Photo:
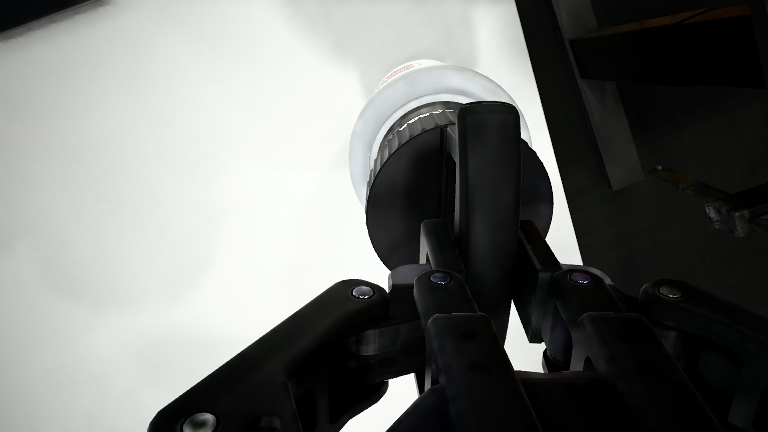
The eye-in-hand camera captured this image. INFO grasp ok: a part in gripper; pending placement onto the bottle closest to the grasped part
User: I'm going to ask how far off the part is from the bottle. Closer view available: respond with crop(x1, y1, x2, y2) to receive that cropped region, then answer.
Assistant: crop(350, 0, 670, 320)
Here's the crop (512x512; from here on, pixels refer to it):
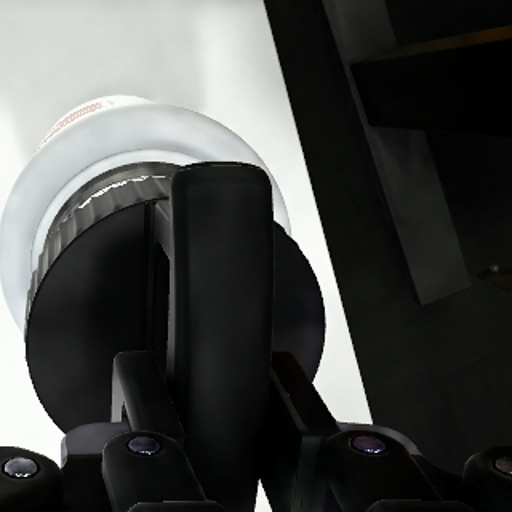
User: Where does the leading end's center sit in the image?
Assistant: (161, 309)
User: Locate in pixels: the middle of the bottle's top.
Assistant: (152, 282)
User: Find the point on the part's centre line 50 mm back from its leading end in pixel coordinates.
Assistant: (199, 400)
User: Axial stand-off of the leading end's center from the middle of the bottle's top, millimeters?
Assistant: Hard to tell from nearly end-on: probably 11 to 35 mm. A side view would help.
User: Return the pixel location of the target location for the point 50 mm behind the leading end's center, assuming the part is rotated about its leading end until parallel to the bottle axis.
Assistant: (183, 373)
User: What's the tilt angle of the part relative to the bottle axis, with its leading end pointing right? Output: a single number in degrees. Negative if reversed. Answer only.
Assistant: -3.9
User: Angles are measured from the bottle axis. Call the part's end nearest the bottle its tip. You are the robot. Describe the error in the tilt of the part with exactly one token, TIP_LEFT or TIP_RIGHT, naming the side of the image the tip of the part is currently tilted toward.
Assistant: TIP_LEFT
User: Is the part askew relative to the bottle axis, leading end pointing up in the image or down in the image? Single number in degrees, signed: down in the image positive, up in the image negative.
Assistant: -6.7
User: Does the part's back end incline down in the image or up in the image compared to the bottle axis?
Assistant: Down
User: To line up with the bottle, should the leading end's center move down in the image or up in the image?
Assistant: Up
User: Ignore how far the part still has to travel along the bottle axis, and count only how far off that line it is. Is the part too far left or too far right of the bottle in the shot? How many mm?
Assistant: Right, 1 mm
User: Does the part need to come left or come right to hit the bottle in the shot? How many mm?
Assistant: Left, 1 mm
